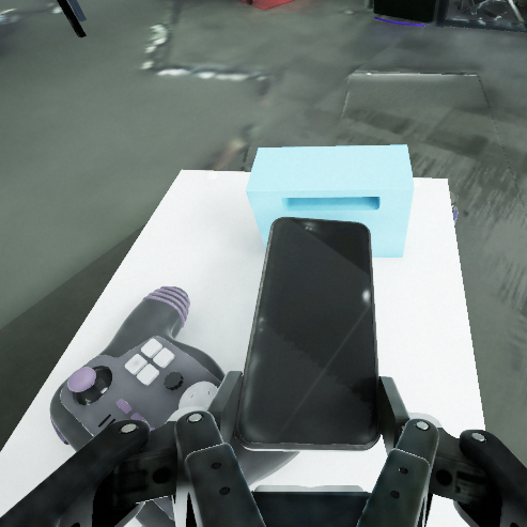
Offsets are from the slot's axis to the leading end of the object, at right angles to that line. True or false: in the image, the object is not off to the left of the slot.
False

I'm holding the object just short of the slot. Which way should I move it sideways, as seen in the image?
Right.

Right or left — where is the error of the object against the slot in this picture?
Left

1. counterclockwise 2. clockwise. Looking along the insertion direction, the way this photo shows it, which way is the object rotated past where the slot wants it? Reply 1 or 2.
2

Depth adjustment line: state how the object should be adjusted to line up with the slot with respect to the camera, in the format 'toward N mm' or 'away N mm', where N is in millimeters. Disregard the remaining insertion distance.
toward 2 mm

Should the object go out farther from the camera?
No
